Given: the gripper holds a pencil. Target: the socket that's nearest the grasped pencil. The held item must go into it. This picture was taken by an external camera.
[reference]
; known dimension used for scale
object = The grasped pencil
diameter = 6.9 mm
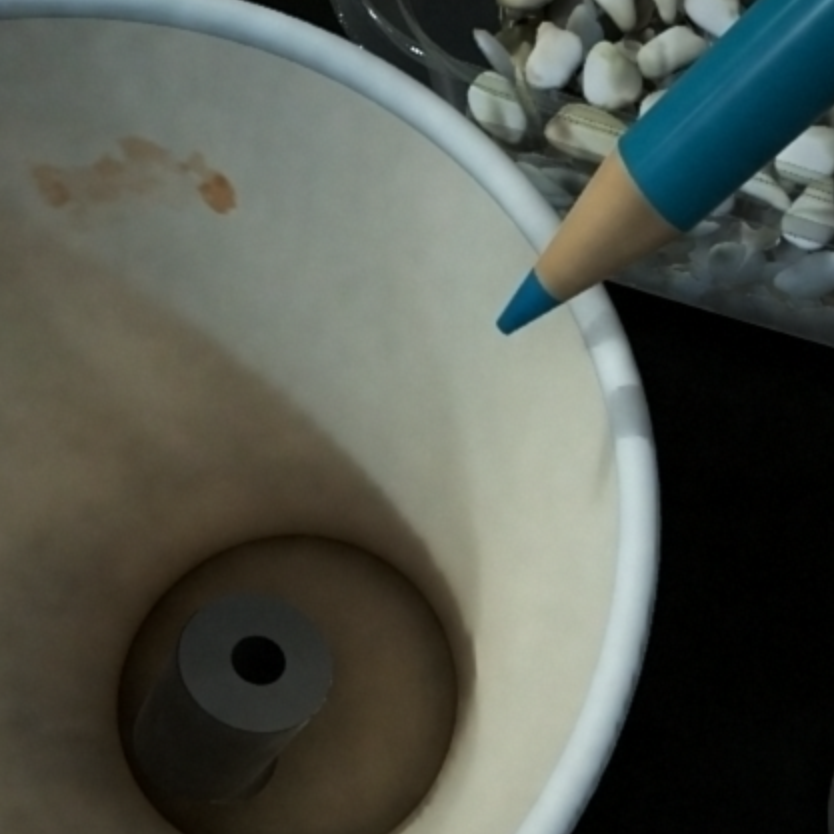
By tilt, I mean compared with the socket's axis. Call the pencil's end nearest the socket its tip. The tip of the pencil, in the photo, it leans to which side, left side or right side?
left

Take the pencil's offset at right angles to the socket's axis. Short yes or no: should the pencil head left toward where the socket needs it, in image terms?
No

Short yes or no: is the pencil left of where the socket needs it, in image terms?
Yes

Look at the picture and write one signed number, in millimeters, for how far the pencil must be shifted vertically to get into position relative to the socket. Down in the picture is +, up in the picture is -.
-9.0 mm

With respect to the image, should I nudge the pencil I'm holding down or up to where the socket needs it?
up

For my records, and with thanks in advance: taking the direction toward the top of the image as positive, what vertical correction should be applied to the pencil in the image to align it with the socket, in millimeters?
+9.0 mm

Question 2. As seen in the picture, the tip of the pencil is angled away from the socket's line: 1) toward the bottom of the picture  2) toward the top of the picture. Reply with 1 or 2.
1
